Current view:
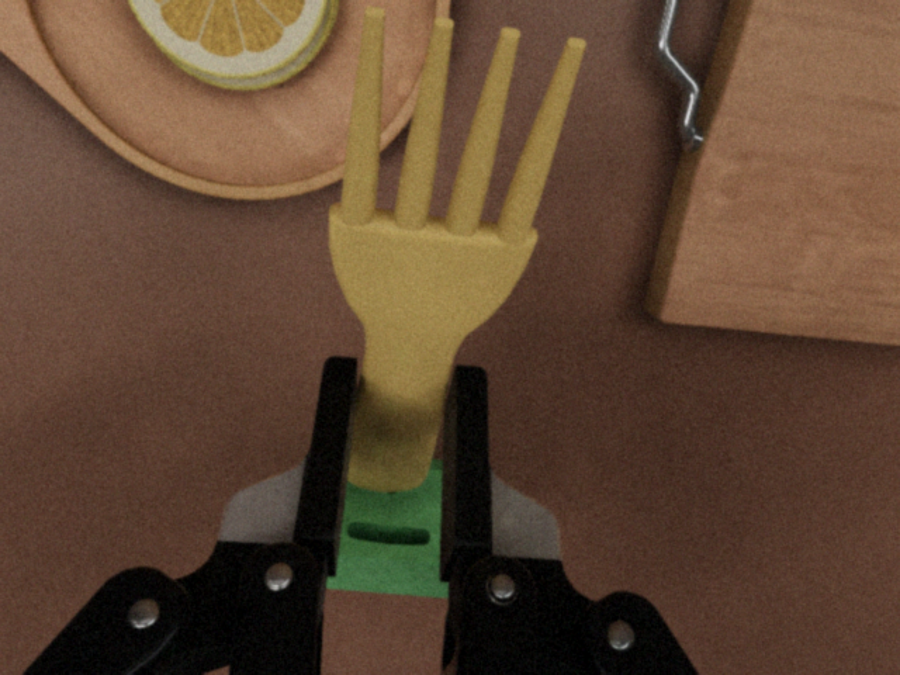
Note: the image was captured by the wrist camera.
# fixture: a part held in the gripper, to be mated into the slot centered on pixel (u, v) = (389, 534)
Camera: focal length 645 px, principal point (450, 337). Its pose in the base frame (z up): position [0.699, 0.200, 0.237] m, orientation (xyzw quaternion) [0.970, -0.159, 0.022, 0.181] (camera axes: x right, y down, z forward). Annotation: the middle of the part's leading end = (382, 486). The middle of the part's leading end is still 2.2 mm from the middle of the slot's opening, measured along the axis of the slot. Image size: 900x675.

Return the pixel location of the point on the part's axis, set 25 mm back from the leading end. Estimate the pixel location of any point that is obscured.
(387, 464)

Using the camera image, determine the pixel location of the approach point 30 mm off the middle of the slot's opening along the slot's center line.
(405, 492)

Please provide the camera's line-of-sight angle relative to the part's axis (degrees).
15

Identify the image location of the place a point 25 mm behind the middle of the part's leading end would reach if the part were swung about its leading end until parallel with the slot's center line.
(395, 449)

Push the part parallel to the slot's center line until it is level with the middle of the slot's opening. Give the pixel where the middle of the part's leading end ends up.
(381, 489)

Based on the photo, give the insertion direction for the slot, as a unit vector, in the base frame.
[-0.41, -0.74, -0.52]

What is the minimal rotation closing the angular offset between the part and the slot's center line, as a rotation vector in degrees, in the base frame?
[-8, 7, -3]

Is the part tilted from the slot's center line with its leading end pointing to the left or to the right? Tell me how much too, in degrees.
1° right

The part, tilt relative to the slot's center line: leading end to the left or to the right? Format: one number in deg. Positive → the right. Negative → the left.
1

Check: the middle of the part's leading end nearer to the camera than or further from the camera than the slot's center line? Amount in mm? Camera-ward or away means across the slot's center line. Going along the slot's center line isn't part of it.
13.0 mm further

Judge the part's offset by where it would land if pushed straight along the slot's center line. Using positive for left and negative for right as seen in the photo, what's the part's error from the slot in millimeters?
+6.8 mm

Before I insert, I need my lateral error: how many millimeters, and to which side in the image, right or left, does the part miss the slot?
6.8 mm, left

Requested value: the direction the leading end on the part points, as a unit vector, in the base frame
[-0.30, -0.68, -0.67]

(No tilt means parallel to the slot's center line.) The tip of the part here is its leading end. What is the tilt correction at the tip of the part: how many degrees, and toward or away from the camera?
11° toward the camera
